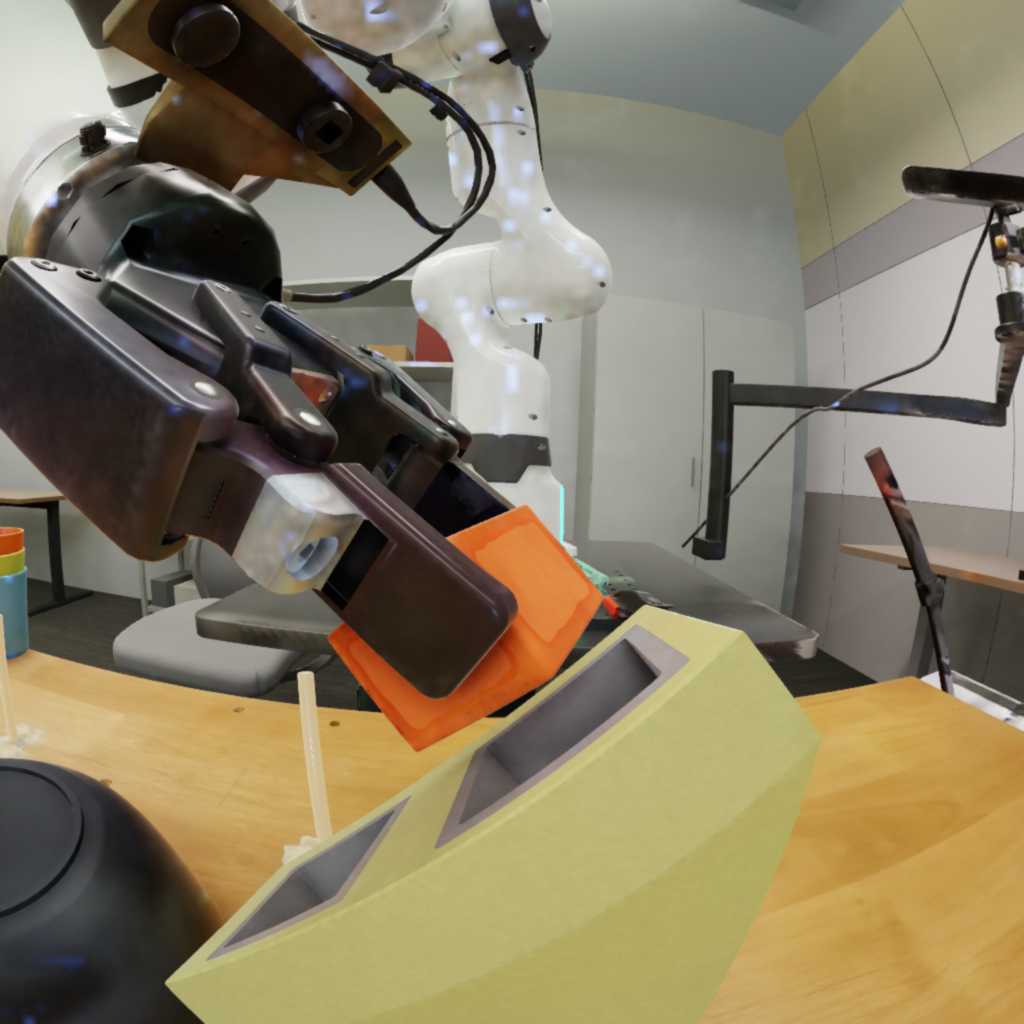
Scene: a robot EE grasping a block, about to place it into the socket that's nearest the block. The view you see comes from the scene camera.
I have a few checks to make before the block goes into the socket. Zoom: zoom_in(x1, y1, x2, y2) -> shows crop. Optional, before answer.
zoom_in(370, 480, 800, 910)
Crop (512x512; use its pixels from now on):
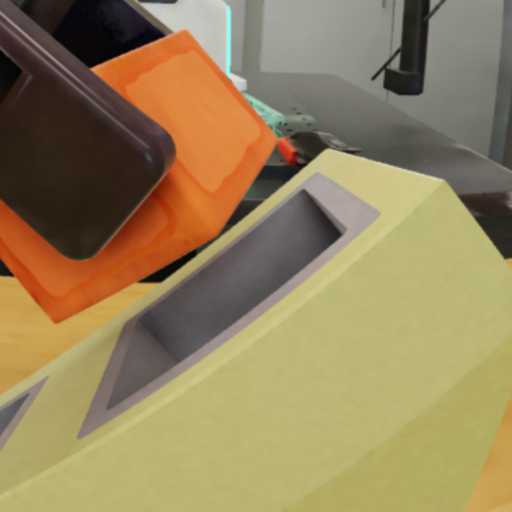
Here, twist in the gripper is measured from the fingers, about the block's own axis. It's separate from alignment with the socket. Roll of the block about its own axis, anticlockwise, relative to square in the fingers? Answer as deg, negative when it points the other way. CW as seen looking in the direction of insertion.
-7
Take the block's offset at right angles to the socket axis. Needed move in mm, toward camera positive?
7.2 mm
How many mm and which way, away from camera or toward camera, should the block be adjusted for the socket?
7.2 mm toward the camera.
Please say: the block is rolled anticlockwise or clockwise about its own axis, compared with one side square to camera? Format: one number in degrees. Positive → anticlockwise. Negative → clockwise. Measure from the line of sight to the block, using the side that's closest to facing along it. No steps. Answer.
-35
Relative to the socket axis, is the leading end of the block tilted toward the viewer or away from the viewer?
Away
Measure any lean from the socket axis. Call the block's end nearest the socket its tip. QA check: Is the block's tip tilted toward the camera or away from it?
The tip is tilted 3° away from the camera.
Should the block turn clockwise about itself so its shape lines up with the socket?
No
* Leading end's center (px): [173, 232]
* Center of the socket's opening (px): [222, 285]
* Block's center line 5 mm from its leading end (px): [155, 210]
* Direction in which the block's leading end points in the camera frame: [0.62, 0.78, -0.10]
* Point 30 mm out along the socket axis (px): [104, 144]
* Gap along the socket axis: 11.1 mm
